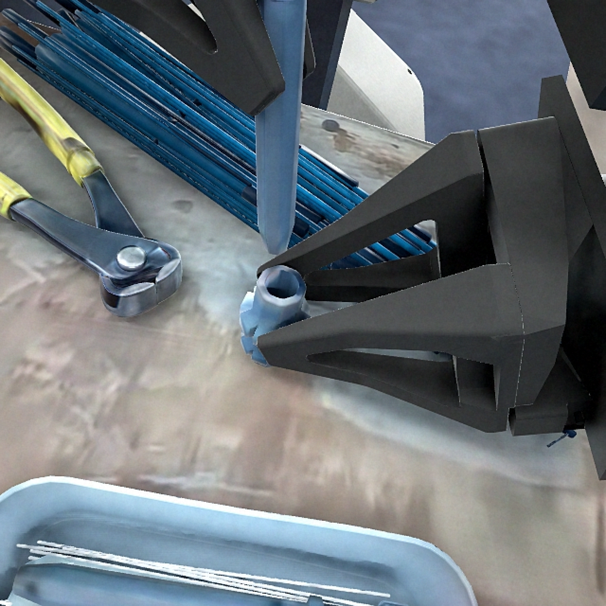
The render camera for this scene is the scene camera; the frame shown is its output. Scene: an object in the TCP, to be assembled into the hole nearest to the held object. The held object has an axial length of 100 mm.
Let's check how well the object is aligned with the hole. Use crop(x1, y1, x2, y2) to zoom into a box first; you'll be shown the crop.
crop(120, 100, 350, 330)
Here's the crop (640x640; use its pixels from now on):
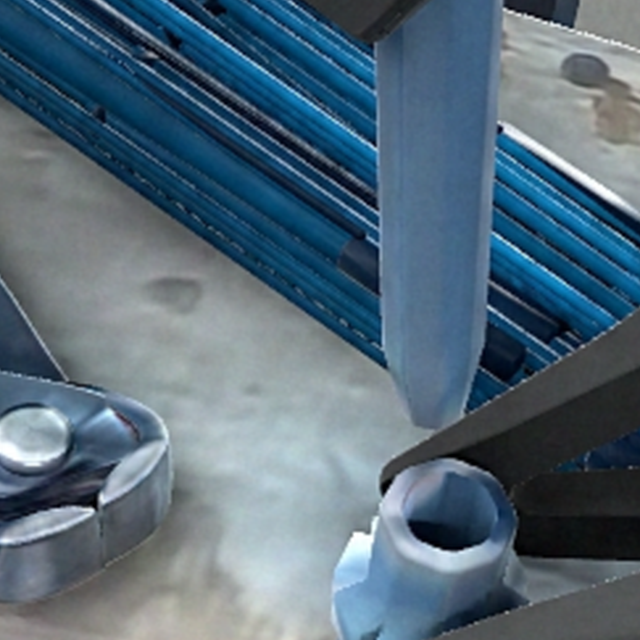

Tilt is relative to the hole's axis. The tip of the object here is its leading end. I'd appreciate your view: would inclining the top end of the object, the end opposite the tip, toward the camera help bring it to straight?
Yes

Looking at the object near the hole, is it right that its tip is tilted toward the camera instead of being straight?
Yes

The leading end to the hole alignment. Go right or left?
Right

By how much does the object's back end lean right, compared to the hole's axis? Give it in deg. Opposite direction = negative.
-7

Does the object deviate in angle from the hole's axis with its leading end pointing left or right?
Right

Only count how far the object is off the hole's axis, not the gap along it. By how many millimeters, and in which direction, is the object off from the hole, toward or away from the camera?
4.3 mm away from the camera

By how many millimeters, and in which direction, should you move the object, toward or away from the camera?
4.3 mm toward the camera
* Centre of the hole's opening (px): [450, 511]
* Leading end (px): [433, 406]
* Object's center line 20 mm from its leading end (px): [436, 258]
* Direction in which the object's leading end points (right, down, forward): [-0.05, 0.63, 0.77]
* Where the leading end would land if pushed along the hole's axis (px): [419, 472]
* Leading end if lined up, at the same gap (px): [465, 446]
